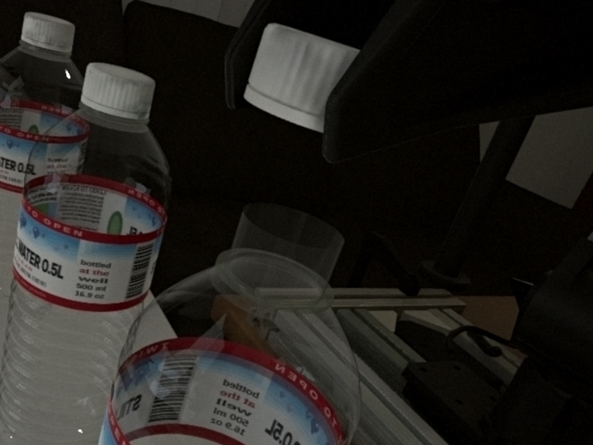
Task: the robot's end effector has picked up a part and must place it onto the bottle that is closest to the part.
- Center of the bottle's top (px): (275, 275)
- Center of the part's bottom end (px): (310, 117)
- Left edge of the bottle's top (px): (217, 255)
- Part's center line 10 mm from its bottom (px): (328, 67)
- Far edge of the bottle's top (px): (282, 254)
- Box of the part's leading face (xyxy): [244, 93, 376, 142]
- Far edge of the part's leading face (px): (314, 108)
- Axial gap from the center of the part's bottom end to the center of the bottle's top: 38.3 mm
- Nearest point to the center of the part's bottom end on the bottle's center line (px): (331, 119)
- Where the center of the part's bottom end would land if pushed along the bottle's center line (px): (255, 280)
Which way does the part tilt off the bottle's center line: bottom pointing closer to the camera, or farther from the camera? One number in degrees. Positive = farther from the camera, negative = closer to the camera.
0
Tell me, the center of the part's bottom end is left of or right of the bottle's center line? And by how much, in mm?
Left, 4.3 mm
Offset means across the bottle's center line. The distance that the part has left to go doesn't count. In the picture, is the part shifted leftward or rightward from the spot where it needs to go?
It's shifted leftward.
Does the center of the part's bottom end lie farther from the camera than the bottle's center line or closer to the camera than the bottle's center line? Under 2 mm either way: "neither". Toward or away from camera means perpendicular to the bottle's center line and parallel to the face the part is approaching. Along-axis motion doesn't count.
Closer
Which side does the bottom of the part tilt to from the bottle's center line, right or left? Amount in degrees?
Left, 1°
